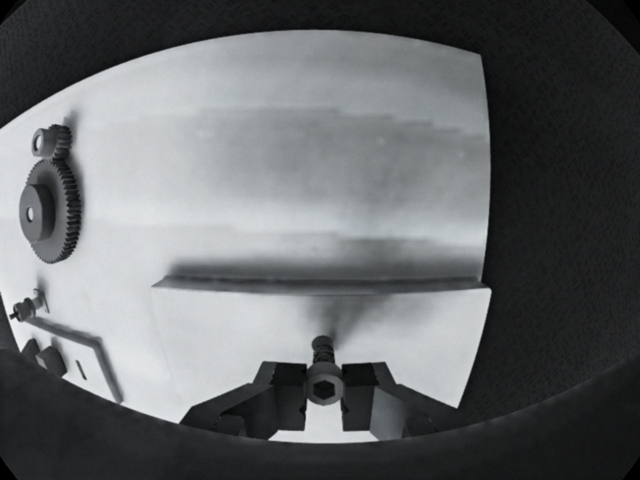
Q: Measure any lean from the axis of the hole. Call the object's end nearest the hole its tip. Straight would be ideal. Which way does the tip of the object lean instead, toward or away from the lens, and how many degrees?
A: Away from the lens, 9°
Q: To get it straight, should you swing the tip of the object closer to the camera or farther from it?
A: closer
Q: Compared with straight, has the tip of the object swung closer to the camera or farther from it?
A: farther
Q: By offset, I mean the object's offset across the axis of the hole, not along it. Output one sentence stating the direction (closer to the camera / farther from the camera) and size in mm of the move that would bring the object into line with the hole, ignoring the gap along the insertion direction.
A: Move it 2.3 mm closer to the camera.
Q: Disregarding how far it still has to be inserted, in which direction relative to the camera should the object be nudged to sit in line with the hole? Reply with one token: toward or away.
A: toward
